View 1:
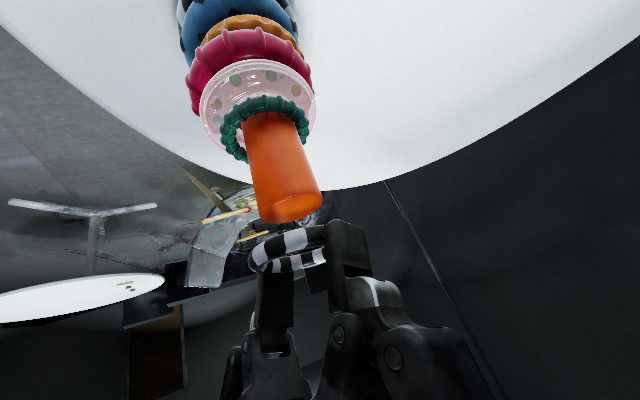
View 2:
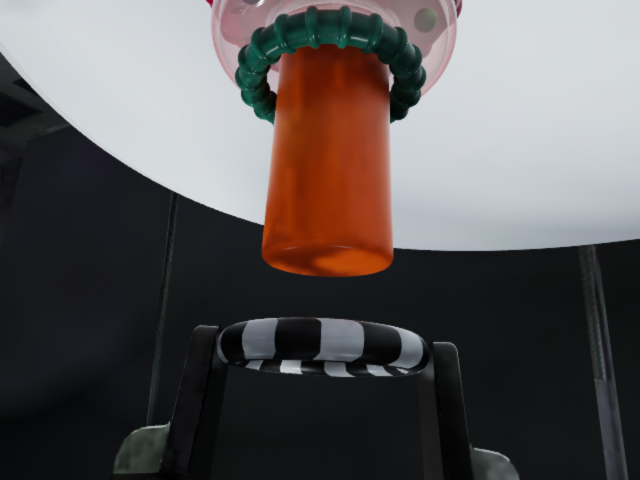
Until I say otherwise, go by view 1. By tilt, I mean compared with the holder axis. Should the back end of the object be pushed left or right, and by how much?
Right, 4.1°
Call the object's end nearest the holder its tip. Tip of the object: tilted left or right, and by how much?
Right by 4.1°
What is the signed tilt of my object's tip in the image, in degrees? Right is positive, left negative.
4.1°
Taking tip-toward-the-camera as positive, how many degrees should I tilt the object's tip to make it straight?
2.1 degrees
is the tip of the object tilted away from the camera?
yes
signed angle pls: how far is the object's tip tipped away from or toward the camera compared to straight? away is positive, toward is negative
+2.1°
